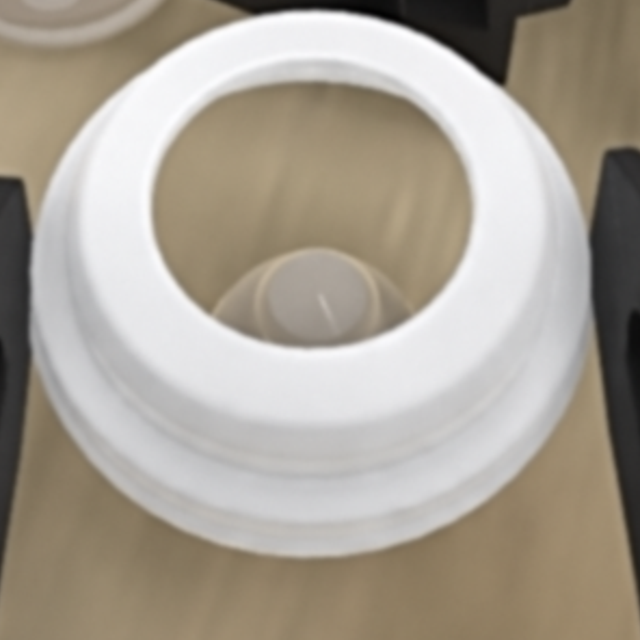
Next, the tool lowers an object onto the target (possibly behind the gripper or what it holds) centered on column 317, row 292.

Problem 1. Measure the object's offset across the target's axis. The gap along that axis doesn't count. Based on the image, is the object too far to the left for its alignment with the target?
Yes
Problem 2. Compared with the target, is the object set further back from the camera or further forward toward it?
Further forward
